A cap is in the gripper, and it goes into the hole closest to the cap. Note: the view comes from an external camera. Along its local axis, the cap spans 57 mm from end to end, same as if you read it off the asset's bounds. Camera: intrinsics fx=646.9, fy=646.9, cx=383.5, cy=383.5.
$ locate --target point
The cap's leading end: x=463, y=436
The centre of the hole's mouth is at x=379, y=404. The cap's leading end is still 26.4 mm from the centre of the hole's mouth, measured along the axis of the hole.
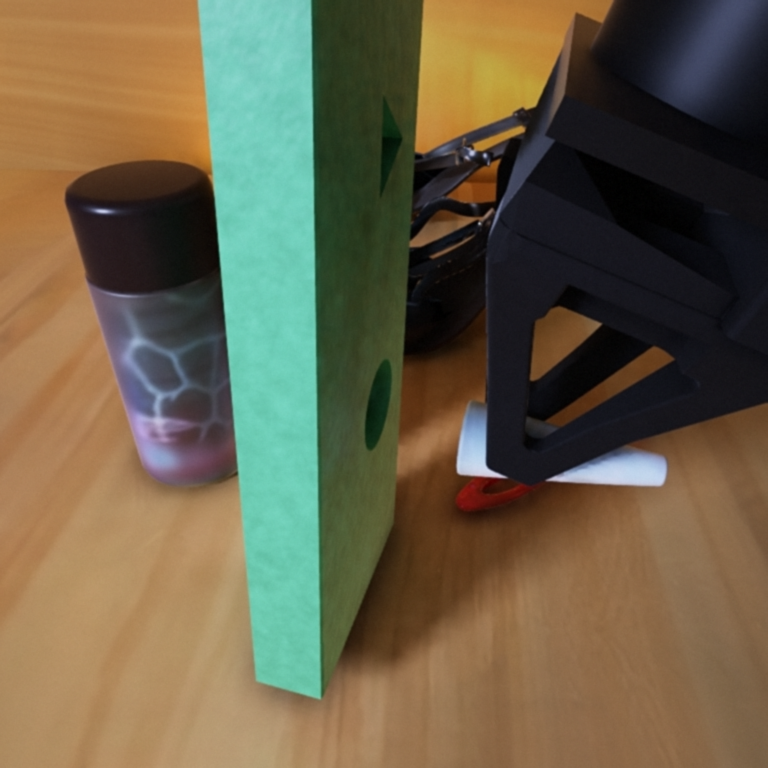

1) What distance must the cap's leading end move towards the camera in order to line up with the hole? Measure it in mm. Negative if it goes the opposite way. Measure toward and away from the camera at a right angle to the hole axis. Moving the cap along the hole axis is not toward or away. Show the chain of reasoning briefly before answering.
Leading end at x=463, y=436, hole at x=379, y=404
Gap along the axis ≈ 26.4 mm
Pushed straight in, it lands at x=378, y=421
Its miss has a component of 2.1 px away from the camera
Scale that way ≈ 0.72 px/mm
Offset = 2.1 / 0.72 = 2.9 mm
Answer: 2.9

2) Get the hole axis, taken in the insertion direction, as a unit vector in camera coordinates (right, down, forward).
[-0.96, -0.16, 0.22]

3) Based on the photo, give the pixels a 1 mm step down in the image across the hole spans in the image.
3.3

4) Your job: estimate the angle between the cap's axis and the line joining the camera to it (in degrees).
85

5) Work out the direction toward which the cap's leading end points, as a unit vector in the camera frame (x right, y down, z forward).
[-0.96, -0.15, 0.22]
